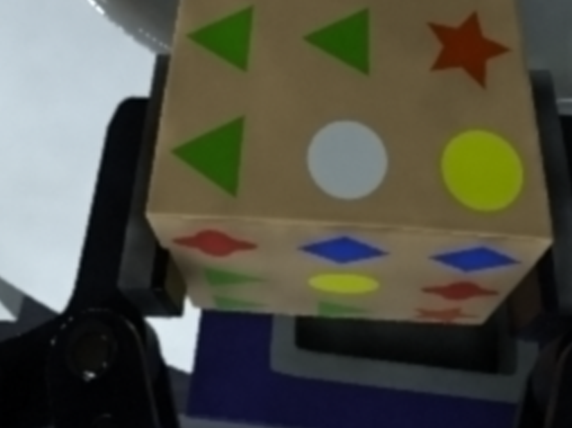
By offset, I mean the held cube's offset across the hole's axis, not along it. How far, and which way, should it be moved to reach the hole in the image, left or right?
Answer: 27.8 mm right
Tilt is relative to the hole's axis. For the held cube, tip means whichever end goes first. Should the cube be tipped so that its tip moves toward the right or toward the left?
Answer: Its tip should move toward the left.
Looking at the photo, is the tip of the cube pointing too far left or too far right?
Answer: It's pointing too far right.
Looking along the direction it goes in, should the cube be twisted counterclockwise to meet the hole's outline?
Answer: No.
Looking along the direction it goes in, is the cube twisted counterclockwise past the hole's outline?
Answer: Yes.
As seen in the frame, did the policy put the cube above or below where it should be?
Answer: Above
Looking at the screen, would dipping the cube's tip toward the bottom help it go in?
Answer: No
